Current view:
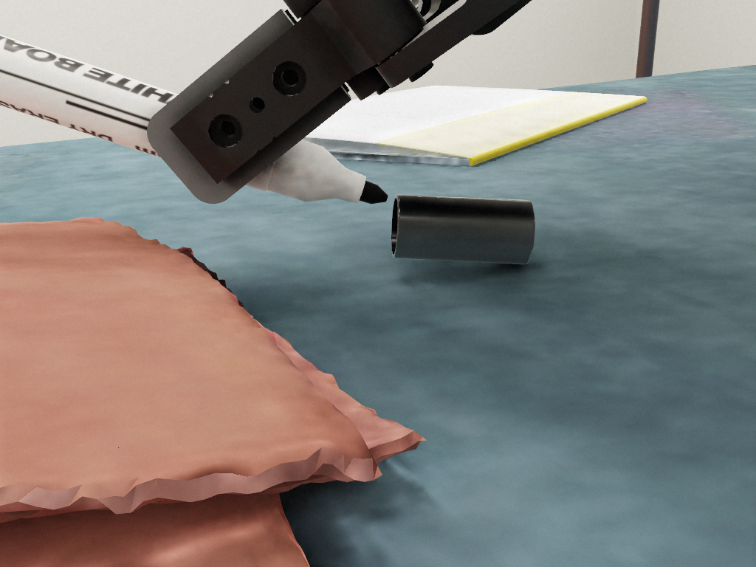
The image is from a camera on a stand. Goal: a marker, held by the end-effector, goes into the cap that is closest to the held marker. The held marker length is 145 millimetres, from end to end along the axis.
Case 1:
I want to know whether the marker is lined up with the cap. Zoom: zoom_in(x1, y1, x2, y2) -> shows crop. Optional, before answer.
zoom_in(230, 120, 450, 340)
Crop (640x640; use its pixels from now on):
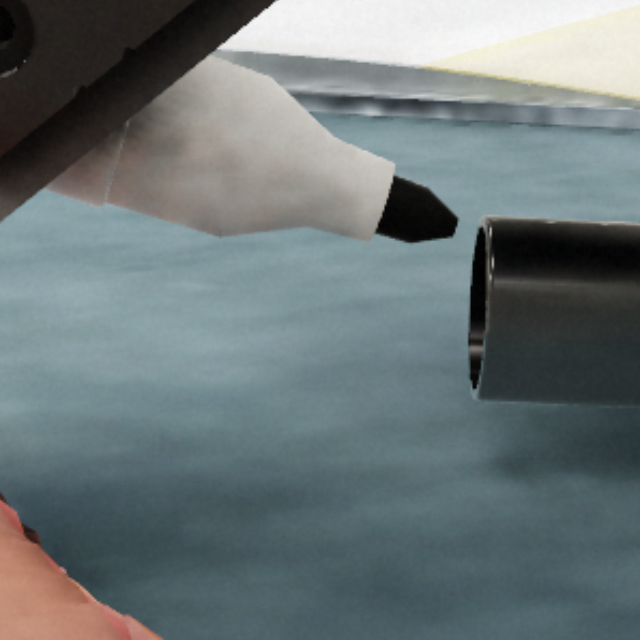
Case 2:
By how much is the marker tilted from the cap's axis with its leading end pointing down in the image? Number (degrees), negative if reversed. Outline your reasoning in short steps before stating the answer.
Leading end at (455, 227)
20 mm back along its center line: (207, 145)
If it were straight, that would be at (195, 215)
The difference has a component of 70.5 px up in the image
At about 13.18 px/mm, that's 70.5 / 13.18 = 5.3 mm
Its rear end leans asin(5.3 / 20) = 15° that way, so its leading end points down in the image
=> 15
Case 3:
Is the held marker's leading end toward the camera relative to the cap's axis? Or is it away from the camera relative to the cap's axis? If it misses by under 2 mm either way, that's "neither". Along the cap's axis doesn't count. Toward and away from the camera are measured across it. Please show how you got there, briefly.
Leading end at (455, 227), cap at (477, 308)
Gap along the axis ≈ 2.5 mm
Pushed straight in, it lands at (487, 228)
Its miss has a component of 5.8 px toward the camera
Scale that way ≈ 1.29 px/mm
Offset = 5.8 / 1.29 = 4.5 mm
=> toward
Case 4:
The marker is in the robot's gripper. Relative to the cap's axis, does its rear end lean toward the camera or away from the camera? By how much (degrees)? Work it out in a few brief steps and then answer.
If it were straight, the marker would be seen about 85° from end-on
It's seen about 83° from end-on
Its rear end leans 85 - 83 = 2° toward the camera, so its leading end points away from the camera
=> toward, 2°
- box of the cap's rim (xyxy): [469, 226, 487, 390]
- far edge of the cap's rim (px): (470, 306)
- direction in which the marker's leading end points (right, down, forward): [0.94, 0.30, 0.14]
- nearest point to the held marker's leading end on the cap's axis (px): (446, 306)
